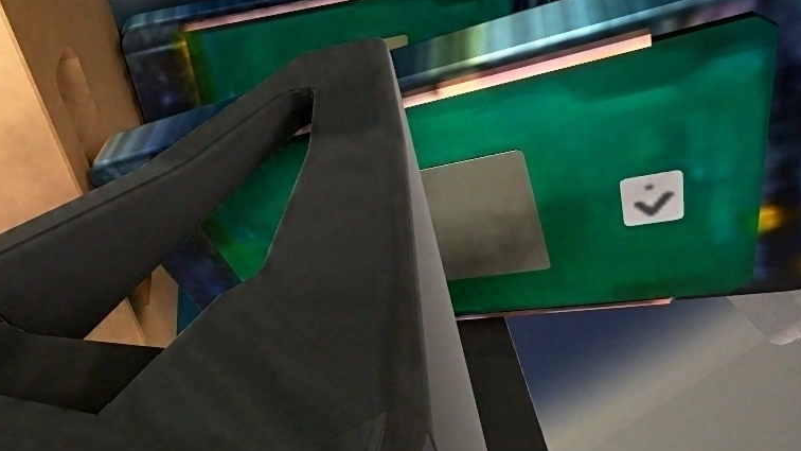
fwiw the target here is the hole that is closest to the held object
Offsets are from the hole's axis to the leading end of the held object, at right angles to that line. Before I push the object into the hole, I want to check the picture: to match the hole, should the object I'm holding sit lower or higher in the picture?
higher
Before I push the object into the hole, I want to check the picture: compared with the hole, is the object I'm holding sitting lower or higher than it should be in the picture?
lower
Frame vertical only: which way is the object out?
Toward the bottom
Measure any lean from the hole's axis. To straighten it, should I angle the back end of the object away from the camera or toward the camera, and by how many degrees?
Away from the camera, 26.0 degrees
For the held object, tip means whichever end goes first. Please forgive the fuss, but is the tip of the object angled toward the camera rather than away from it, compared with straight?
No
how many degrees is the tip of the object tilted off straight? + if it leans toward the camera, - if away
-26.0°
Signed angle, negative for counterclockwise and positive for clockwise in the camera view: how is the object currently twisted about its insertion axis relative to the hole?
-4.5°
